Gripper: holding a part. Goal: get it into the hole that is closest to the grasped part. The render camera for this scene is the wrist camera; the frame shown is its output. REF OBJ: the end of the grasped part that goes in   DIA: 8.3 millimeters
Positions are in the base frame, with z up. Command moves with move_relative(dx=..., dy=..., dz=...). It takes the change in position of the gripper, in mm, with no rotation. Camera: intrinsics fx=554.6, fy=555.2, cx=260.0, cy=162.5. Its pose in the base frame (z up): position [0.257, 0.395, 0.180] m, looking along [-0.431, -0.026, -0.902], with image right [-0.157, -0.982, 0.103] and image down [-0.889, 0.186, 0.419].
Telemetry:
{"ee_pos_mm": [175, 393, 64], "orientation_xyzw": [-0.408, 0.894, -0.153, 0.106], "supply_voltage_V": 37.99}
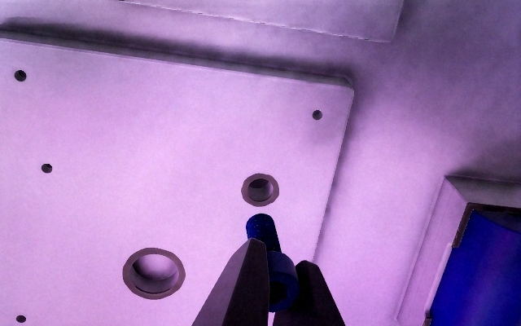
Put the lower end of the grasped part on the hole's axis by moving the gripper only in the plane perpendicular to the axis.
move_relative(dx=-6, dy=-2, dz=0)
